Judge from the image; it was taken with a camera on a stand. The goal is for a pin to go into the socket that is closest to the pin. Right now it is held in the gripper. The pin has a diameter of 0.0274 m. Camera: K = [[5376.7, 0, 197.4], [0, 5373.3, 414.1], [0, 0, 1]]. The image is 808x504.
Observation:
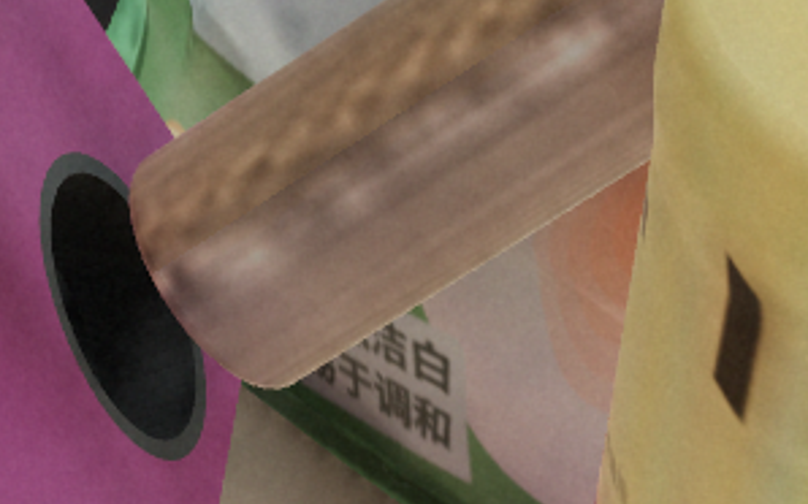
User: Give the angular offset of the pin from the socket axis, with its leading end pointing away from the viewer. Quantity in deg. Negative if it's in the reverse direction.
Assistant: 3
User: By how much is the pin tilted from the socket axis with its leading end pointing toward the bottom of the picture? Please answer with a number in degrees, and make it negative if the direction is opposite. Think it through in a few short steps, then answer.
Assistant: Leading end at (210, 276)
30 mm back along its center line: (441, 127)
If it were straight, that would be at (470, 177)
The difference has a component of 57.1 px toward the top of the picture
At about 10.04 px/mm, that's 57.1 / 10.04 = 5.7 mm
Its rear end leans asin(5.7 / 30) = 11° that way, so its leading end points toward the bottom of the picture
Answer: 11
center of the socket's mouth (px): (124, 305)
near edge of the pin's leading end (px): (156, 298)
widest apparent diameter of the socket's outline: 283 px
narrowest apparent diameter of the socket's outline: 111 px
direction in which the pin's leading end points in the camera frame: [-0.76, 0.48, 0.43]
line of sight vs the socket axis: 67°
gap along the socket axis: 9.8 mm
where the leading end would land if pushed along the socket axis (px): (127, 308)
